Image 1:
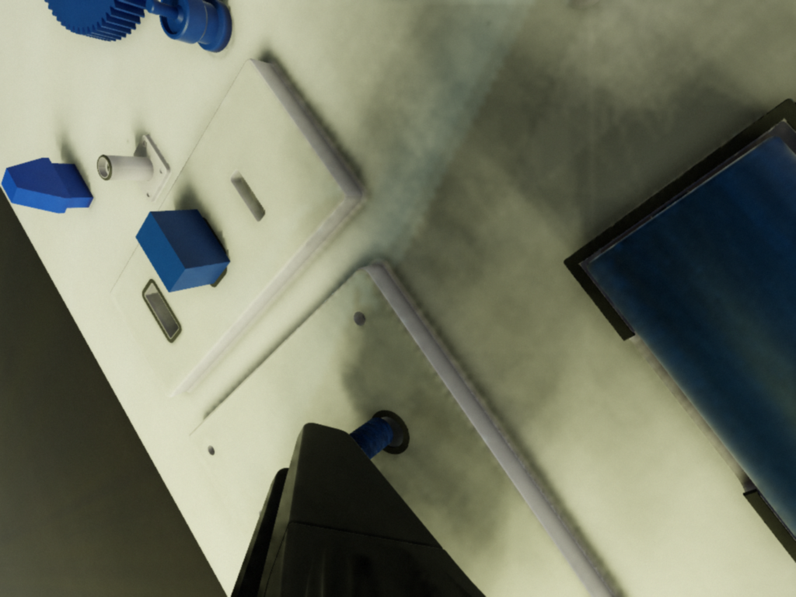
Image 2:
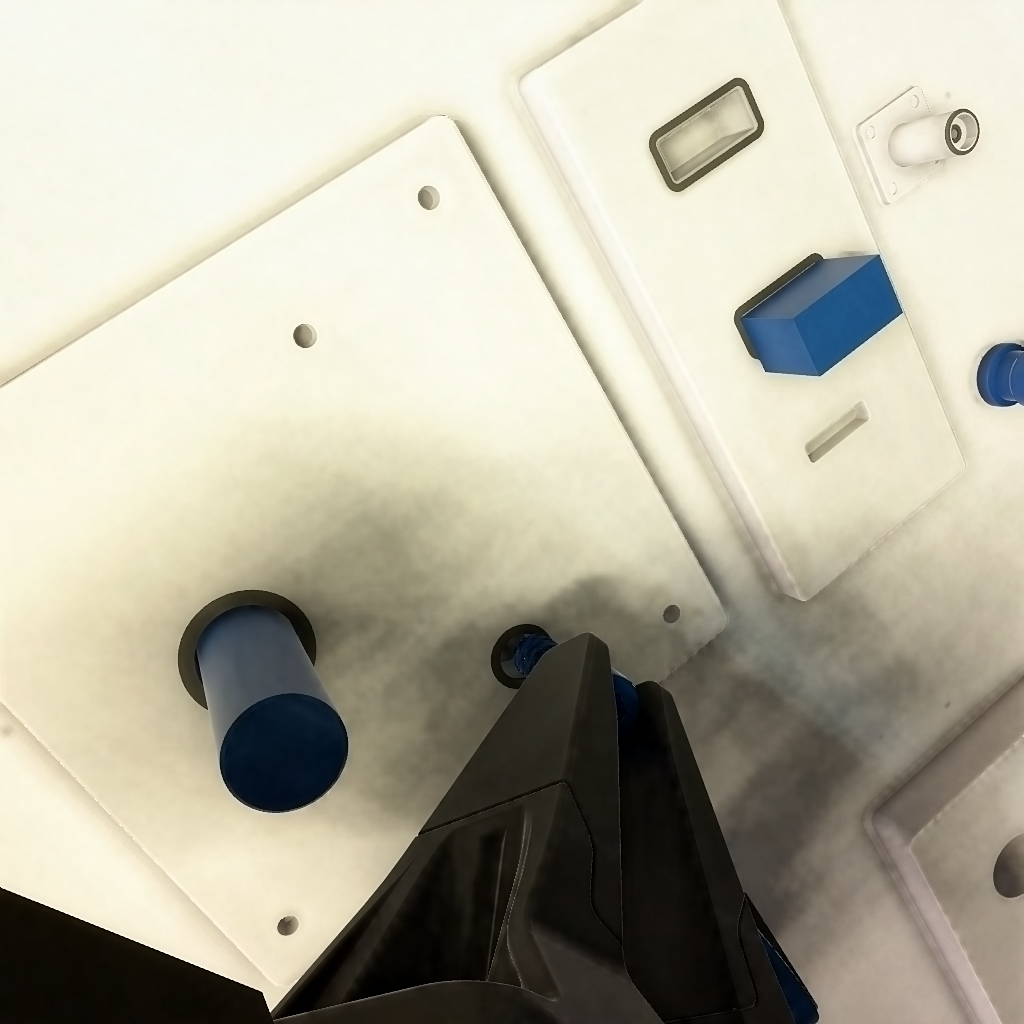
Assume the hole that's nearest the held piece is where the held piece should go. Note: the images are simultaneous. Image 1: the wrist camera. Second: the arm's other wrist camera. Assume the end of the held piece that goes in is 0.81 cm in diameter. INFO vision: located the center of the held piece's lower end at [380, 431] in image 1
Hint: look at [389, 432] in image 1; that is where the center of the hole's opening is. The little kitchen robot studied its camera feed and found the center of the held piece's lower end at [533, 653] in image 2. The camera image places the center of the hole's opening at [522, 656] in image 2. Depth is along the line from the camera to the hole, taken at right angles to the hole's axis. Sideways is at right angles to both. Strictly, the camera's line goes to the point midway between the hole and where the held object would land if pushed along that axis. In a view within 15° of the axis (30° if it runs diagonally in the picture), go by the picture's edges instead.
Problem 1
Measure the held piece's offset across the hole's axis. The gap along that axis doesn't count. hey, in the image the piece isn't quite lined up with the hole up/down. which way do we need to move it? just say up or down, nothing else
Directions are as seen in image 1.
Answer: down
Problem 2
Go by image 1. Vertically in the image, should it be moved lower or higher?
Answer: Lower
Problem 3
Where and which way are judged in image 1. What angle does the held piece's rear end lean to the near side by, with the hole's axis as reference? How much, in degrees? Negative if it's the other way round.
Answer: 1
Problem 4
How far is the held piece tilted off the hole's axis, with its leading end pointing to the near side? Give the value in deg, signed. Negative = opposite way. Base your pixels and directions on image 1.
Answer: -1
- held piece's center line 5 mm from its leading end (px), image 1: [369, 439]
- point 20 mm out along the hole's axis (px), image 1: [343, 467]
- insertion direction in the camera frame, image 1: [0.52, -0.19, 0.83]
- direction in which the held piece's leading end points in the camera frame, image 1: [0.52, -0.18, 0.84]
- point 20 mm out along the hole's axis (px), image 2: [568, 695]
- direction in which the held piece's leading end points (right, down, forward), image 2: [-0.38, -0.19, 0.91]
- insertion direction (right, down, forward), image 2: [-0.37, -0.18, 0.91]
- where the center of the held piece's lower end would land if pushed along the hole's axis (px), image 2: [528, 649]
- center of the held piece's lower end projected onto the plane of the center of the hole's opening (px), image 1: [384, 427]
